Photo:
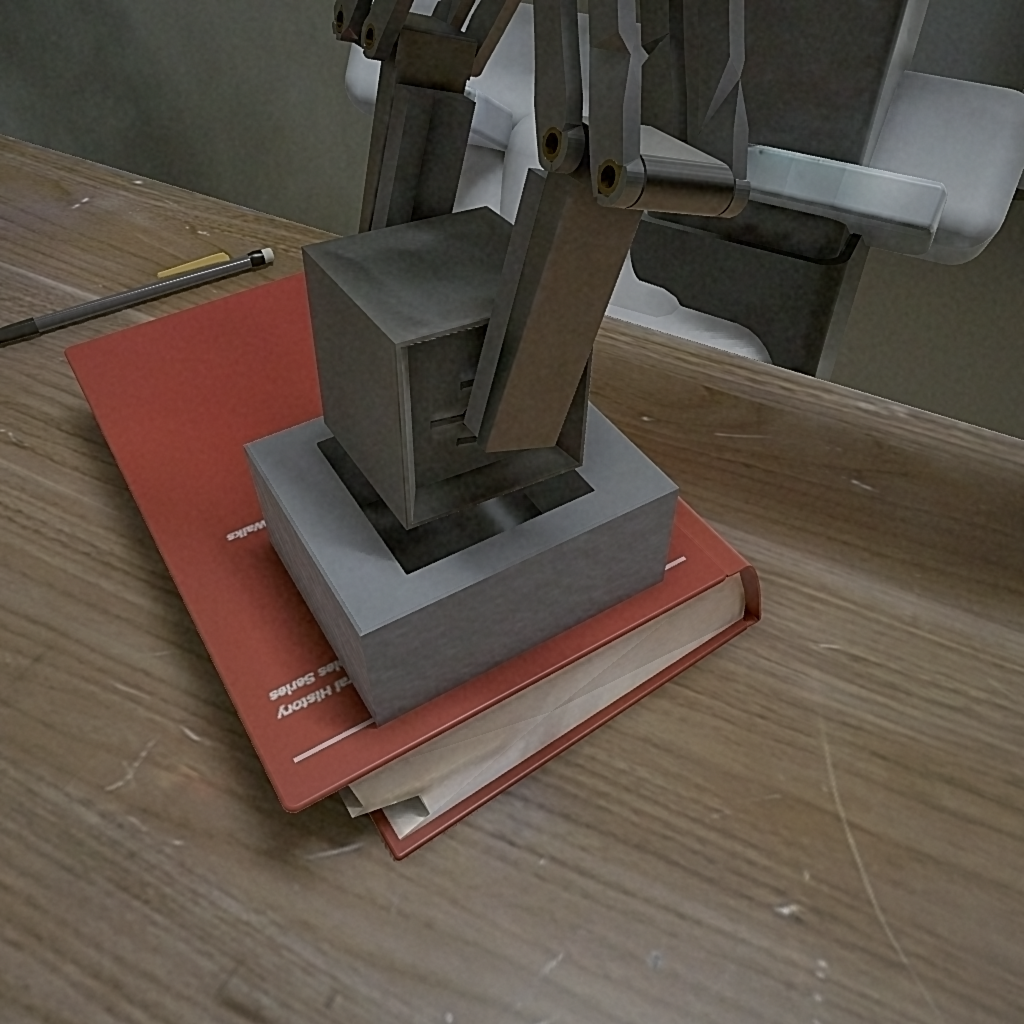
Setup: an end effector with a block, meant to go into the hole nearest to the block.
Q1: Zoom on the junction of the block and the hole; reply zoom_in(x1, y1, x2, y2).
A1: zoom_in(230, 280, 770, 820)
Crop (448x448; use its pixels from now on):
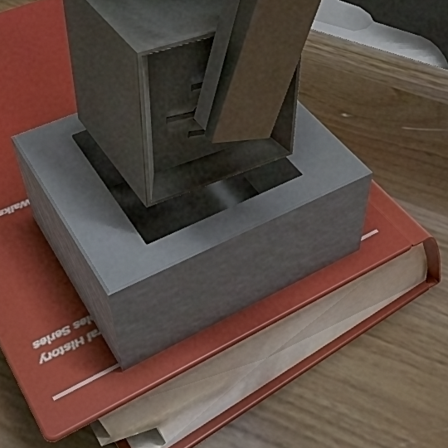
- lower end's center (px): (182, 135)
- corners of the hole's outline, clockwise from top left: (70, 135), (214, 81), (303, 174), (146, 244)
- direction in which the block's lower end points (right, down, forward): [-0.02, 0.76, 0.65]
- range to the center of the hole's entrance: 27.3 cm
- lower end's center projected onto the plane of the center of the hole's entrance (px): (183, 152)
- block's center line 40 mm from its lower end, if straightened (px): (176, 37)

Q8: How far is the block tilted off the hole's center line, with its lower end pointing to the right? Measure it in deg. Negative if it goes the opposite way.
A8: -2

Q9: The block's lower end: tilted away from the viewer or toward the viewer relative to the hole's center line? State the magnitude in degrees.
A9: toward, 5 degrees

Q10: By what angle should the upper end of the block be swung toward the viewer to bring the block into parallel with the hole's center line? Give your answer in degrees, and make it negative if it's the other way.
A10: 5

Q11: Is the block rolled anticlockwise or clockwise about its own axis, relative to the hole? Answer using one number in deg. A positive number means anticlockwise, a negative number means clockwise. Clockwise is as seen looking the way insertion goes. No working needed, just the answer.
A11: 0

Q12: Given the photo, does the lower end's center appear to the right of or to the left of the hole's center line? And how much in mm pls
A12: right, 0.1 mm

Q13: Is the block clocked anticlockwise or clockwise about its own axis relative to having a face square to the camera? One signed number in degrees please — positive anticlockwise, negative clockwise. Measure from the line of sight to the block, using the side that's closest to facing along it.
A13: 27

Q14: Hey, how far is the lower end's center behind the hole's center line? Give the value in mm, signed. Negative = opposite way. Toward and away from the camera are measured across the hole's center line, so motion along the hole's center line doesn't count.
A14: 1.3
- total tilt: 6 degrees
